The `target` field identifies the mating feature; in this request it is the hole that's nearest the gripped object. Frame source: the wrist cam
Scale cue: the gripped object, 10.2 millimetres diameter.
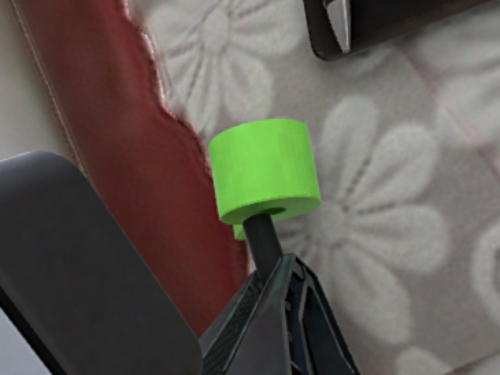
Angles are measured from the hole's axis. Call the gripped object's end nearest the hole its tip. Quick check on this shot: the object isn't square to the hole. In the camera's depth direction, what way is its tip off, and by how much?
Away from the camera, 13°
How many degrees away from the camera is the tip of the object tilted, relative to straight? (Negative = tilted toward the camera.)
13°
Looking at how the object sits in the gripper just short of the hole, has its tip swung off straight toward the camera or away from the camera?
Its tip has swung 13° away from the camera.
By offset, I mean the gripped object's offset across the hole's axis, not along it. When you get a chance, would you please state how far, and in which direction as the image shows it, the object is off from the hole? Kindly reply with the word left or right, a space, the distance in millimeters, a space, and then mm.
left 5.1 mm
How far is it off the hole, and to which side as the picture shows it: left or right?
5.1 mm to the left
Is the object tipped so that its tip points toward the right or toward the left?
Its tip points toward the left.
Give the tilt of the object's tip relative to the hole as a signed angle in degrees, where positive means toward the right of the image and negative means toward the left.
-8°
